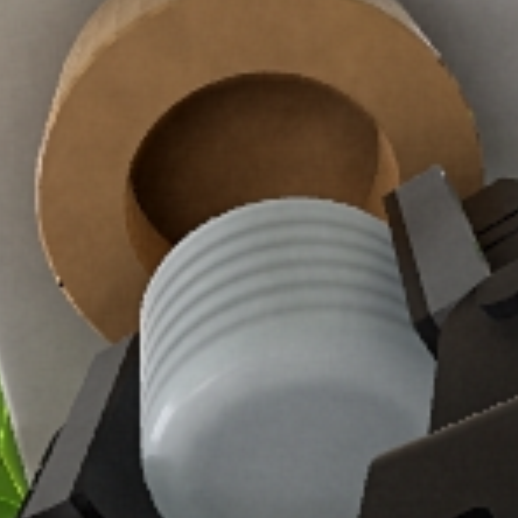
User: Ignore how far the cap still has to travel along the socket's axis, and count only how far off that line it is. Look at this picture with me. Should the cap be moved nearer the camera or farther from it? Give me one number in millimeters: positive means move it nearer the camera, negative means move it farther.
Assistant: +7.0 mm
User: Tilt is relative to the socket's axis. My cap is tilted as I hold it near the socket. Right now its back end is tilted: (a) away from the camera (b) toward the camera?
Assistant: a
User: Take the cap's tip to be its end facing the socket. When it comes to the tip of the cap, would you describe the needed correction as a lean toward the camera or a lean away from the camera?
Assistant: Away
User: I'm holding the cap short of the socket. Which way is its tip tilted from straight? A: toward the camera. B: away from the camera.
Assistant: A
